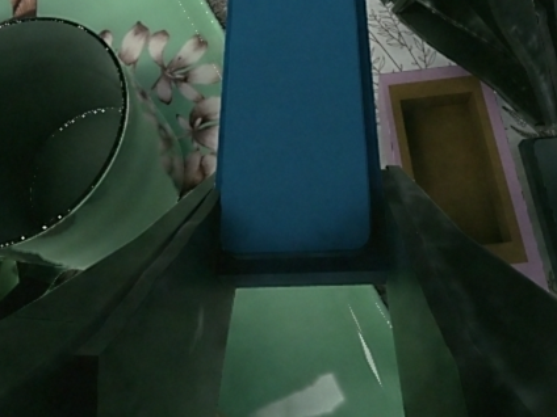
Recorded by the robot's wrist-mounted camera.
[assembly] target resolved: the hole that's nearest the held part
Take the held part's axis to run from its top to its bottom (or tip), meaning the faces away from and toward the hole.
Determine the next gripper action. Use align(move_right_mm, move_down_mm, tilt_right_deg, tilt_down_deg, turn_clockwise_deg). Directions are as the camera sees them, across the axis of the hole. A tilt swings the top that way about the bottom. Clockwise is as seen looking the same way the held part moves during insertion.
align(52.5, -25.0, 1, 1, -4)
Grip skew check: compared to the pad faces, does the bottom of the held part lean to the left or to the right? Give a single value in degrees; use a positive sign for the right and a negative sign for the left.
2
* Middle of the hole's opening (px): (451, 165)
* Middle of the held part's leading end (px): (305, 138)
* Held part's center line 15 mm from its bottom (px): (298, 112)
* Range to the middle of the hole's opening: 25.1 cm
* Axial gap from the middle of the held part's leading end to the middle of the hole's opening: 115 mm
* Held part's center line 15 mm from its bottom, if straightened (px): (299, 114)
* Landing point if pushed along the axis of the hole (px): (331, 228)
